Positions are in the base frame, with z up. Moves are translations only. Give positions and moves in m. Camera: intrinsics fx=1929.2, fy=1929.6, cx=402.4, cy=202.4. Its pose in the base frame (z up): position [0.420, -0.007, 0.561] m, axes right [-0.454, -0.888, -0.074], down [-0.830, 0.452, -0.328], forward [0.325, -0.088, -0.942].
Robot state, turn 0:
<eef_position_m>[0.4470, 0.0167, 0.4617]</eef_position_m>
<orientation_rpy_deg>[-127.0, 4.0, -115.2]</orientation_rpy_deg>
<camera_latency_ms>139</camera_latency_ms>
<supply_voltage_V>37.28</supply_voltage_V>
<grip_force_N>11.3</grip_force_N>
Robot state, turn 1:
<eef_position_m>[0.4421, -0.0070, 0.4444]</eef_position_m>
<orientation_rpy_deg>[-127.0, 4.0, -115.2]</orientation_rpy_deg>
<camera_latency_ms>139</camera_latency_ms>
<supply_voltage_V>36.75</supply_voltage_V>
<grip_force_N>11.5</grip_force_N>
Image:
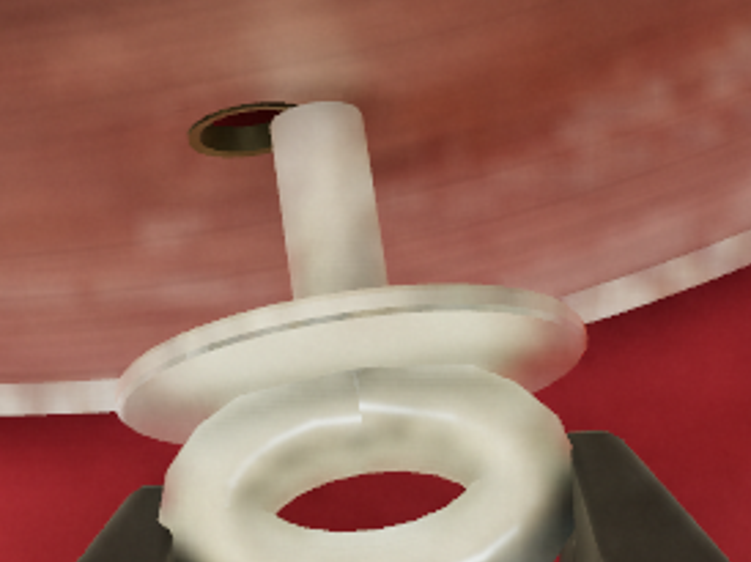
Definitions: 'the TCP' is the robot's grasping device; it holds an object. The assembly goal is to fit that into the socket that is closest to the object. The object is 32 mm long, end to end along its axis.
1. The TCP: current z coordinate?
0.4444
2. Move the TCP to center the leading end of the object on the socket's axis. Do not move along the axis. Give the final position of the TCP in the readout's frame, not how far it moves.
[0.4434, -0.0029, 0.4409]
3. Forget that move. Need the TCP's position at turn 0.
[0.4470, 0.0167, 0.4617]
